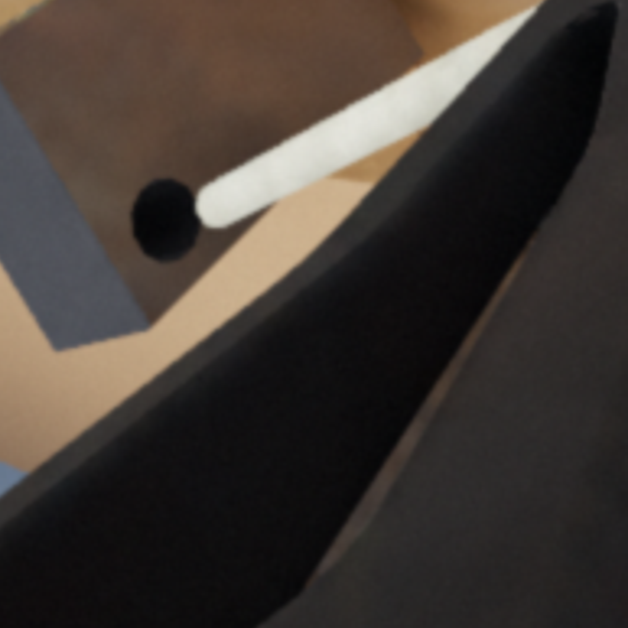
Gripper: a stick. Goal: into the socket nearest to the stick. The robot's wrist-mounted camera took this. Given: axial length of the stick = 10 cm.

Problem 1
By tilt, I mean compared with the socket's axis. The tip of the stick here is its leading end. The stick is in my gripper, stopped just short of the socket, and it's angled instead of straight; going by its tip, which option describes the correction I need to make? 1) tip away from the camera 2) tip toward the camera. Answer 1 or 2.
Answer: 2
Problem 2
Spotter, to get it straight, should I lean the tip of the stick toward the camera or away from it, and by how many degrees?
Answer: Toward the camera, 3.2°
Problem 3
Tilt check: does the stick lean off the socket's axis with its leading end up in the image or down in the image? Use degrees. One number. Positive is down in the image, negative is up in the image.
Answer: 4.9
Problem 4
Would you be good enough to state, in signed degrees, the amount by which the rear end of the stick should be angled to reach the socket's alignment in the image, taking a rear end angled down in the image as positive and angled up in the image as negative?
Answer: +4.9°
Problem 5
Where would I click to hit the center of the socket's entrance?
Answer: (166, 219)
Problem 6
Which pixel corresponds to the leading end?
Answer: (215, 205)
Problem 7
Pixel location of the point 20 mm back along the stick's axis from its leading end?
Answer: (313, 154)
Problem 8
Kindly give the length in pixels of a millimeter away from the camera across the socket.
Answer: 7.7
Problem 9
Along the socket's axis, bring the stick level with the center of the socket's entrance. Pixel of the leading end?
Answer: (169, 221)
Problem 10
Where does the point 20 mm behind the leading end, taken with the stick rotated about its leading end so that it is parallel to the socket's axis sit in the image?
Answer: (326, 168)
